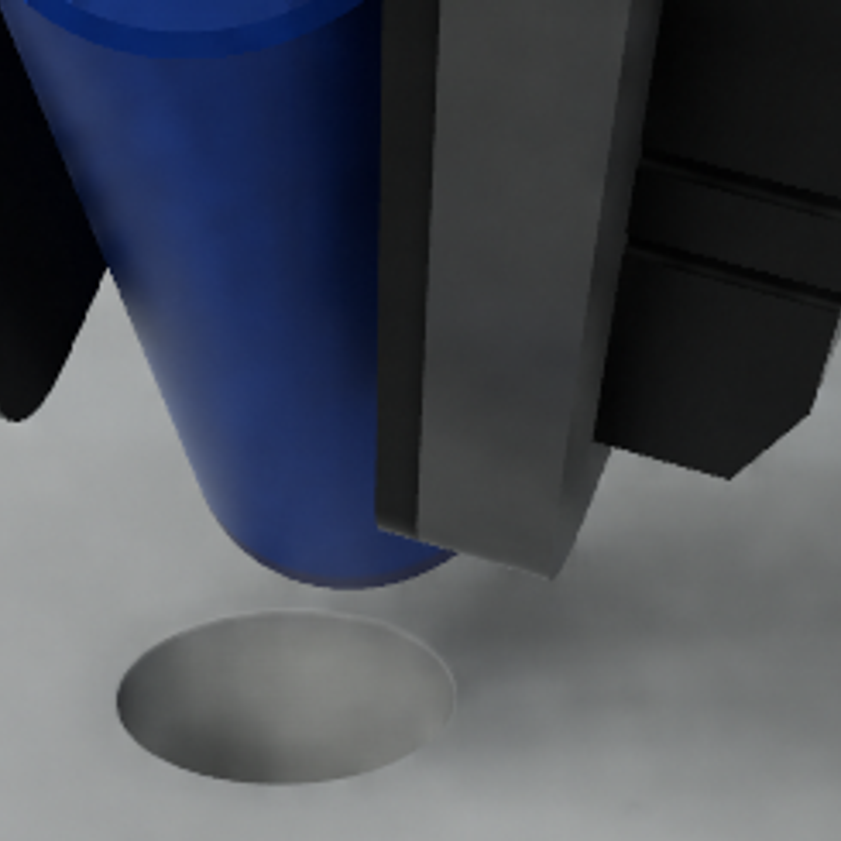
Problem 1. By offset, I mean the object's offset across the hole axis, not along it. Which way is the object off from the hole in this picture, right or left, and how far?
Right, 4 mm
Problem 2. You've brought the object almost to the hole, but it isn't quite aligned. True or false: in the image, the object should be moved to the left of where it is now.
True
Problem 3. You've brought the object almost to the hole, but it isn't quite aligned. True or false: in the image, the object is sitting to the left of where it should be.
False
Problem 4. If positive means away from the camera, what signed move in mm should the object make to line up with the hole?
-2 mm
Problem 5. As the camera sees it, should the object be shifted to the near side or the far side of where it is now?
the near side
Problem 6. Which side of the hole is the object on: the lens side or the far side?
the far side
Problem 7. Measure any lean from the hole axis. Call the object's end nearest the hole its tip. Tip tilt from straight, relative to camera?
44° away from the camera.
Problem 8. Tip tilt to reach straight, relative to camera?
44° toward the camera.
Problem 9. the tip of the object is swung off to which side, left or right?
right
